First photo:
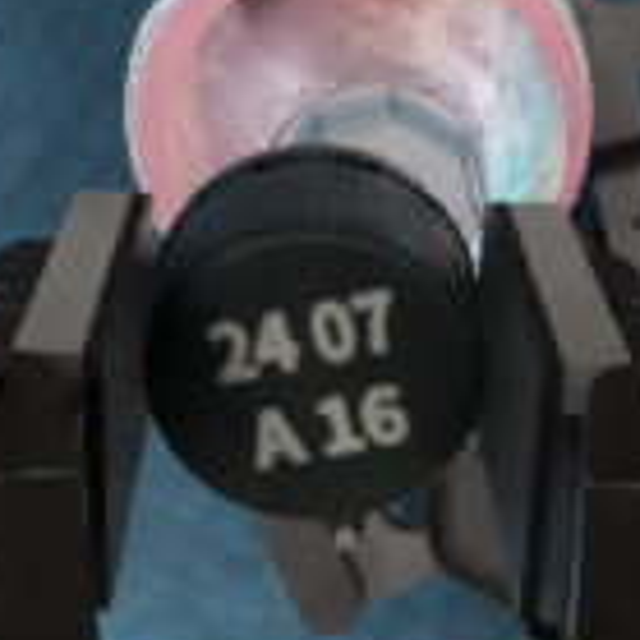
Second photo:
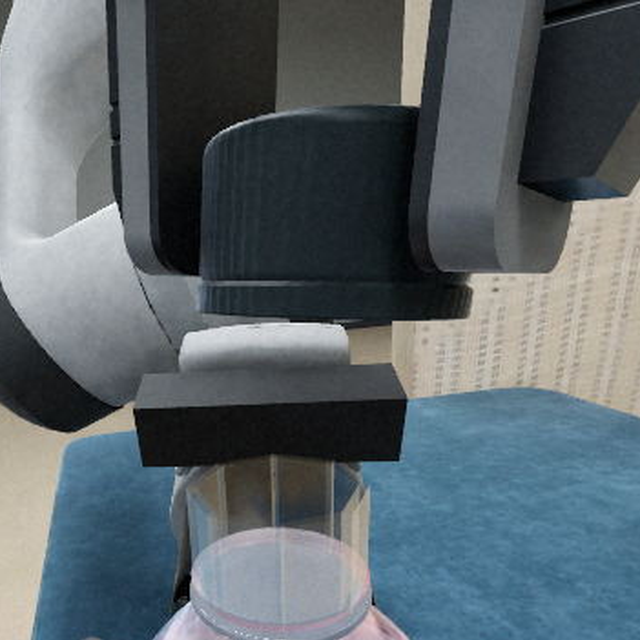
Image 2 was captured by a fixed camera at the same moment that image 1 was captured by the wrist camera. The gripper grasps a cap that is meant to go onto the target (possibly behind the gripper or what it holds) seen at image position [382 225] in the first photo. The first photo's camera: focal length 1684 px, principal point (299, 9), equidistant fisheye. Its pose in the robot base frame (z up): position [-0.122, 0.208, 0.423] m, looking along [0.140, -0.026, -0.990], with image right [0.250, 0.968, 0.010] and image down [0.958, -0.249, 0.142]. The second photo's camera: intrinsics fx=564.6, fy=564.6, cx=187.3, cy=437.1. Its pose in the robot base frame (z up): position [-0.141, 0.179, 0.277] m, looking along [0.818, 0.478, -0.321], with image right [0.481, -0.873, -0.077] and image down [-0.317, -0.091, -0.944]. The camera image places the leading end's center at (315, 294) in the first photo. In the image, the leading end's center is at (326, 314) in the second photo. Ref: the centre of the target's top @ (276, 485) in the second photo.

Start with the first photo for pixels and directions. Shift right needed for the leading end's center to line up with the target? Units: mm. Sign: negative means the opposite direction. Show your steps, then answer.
Leading end at (315, 294), target at (382, 225)
Gap along the axis ≈ 24.3 mm
Pushed straight on, it lands at (310, 226)
Its miss has a component of 70.9 px left
Scale that way ≈ 9.08 px/mm
Offset = 70.9 / 9.08 = 7.8 mm
Final answer: +7.8
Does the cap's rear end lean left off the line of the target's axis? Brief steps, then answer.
Leading end at (315, 294)
10 mm back along its center line: (315, 339)
If it were straight, that would be at (317, 327)
The difference has a component of 3.6 px left
At about 11.05 px/mm, that's 3.6 / 11.05 = 0.3 mm
Its rear end leans asin(0.3 / 10) = 2° that way, so its leading end points right
Final answer: Yes
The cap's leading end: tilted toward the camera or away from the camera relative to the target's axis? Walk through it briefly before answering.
If it were straight, the cap would be seen about 18° from end-on
It's seen about 24° from end-on
Its rear end leans 24 - 18 = 6° away from the camera, so its leading end points toward the camera
Final answer: Toward
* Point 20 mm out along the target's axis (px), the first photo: (394, 279)
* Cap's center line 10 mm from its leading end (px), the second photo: (332, 225)
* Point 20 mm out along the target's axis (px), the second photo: (272, 346)
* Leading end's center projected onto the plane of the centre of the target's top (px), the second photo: (325, 498)
